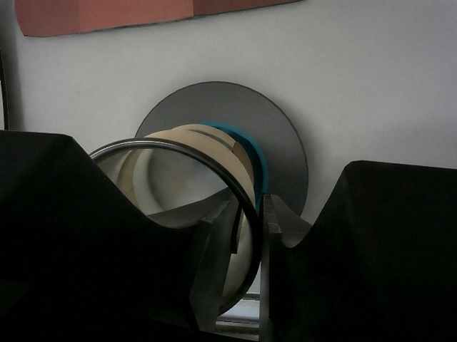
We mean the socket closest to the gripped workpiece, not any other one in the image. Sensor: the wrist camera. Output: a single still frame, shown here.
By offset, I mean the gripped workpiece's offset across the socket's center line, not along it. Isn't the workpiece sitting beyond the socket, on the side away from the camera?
Yes
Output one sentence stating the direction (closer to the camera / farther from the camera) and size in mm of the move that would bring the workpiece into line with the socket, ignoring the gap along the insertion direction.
Move it 3 mm closer to the camera.
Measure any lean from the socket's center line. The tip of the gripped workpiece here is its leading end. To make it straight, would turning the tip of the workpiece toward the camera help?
Yes
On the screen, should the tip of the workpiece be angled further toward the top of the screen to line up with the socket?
No
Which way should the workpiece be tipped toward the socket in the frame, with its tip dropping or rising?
dropping
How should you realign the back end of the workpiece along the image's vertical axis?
Tilt it up
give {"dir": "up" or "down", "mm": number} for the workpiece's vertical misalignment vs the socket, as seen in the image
{"dir": "up", "mm": 2}
